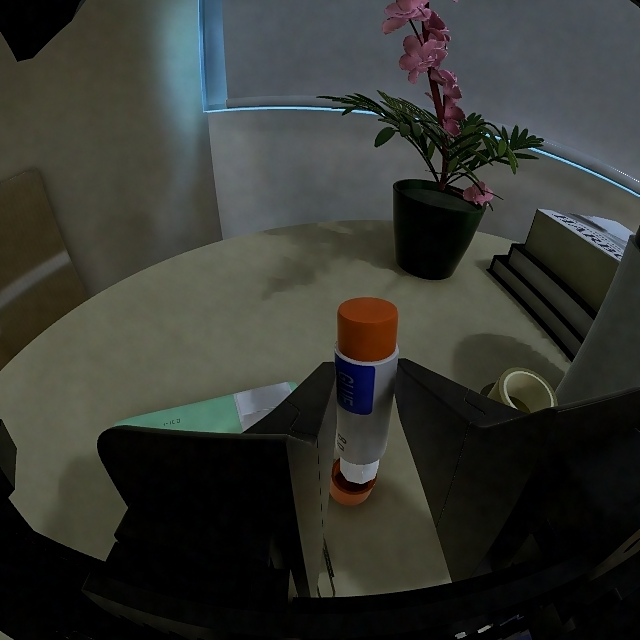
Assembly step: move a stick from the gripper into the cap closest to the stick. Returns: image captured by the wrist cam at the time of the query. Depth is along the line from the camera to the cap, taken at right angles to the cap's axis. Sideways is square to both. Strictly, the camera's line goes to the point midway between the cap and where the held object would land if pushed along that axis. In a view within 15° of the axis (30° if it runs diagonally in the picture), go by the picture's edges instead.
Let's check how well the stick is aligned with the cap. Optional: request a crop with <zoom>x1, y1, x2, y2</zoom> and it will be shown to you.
<zoom>280, 350, 450, 520</zoom>
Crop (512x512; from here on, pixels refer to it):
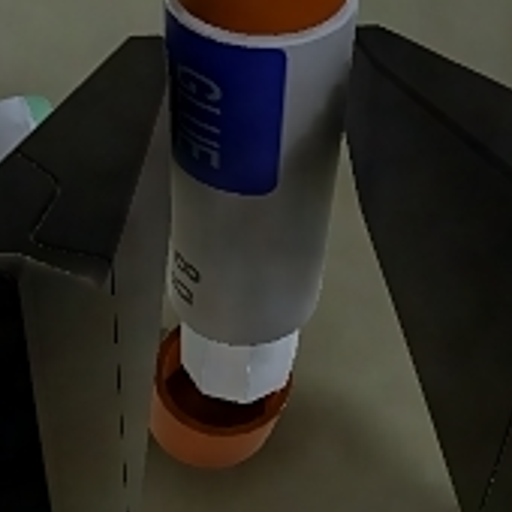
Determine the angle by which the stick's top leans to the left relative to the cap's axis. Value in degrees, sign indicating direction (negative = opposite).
9
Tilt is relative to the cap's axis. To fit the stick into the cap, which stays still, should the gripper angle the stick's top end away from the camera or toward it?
Angle the top end 11 degrees toward the camera.
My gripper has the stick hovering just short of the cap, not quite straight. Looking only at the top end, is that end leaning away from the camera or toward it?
Away from the camera.
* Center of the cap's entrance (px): (223, 372)
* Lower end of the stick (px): (238, 357)
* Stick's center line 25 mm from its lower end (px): (247, 246)
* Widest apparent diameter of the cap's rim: 119 px
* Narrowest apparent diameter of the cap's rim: 106 px
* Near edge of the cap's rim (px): (204, 424)
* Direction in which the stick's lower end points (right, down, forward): [0.04, 0.89, 0.46]
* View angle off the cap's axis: 23°
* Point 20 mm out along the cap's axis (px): (241, 319)
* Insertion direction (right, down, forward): [-0.03, 0.76, 0.65]
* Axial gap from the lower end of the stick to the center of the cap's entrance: 6.4 mm
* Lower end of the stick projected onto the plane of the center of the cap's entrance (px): (233, 373)
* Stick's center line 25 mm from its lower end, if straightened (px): (265, 282)
